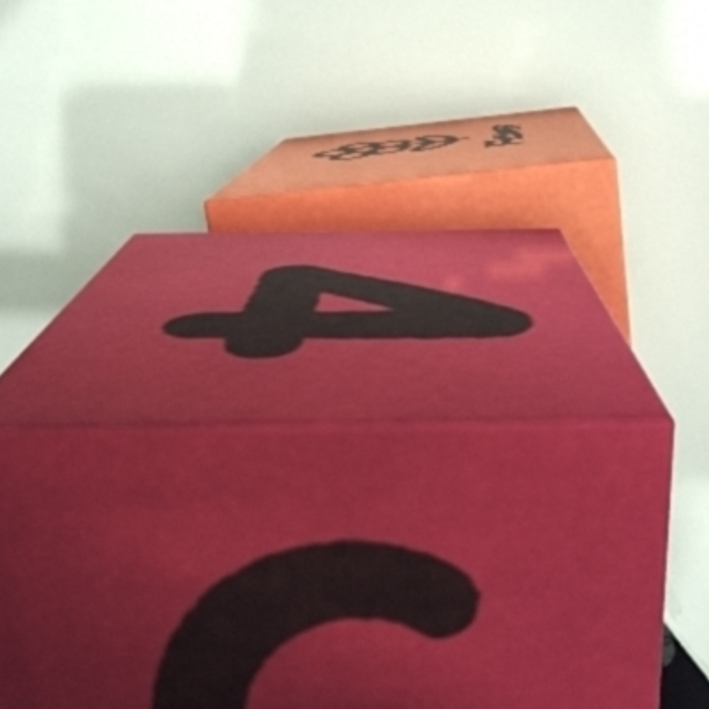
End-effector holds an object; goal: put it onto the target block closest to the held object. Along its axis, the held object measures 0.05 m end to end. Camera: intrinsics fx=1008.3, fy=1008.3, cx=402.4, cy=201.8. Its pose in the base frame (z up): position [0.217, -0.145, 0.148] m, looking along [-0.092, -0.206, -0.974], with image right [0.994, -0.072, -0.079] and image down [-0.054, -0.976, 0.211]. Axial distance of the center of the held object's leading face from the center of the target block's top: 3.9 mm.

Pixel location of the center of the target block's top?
(429, 372)
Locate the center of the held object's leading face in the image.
(351, 425)
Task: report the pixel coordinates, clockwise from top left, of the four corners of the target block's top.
(199, 199), (618, 154), (649, 538), (261, 565)
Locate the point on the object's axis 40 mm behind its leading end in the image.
(331, 641)
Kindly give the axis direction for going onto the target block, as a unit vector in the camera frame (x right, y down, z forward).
[0.08, -0.21, 0.97]
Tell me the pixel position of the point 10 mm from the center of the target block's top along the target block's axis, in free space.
(424, 405)
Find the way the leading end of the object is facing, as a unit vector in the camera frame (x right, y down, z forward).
[-0.01, -0.24, 0.97]
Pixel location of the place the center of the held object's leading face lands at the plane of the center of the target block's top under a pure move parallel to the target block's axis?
(355, 412)
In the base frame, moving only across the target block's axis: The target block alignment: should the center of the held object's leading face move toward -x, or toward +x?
+x
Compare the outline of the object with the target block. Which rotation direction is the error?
Clockwise
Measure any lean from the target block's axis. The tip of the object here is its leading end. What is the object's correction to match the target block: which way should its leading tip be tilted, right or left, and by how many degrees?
Right, 5 degrees
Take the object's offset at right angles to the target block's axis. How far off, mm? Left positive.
7.9 mm
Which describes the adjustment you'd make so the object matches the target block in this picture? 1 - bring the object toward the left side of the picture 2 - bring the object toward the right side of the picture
2
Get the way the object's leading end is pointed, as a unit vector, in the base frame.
[-0.08, 0.03, -1.00]
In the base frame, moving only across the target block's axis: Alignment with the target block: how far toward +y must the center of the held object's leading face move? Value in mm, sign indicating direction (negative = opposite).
5.0
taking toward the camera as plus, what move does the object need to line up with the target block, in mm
+7.4 mm
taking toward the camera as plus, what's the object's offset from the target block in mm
-7.4 mm
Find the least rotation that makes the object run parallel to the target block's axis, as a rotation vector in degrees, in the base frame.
[-2, -5, 0]
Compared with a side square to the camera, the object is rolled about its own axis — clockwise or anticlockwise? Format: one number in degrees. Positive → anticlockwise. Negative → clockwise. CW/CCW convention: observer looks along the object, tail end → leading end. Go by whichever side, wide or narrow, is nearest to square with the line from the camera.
6
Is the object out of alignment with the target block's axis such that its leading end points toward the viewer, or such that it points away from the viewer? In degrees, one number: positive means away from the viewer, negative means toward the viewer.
0
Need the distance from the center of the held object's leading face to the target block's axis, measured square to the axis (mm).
10.8 mm
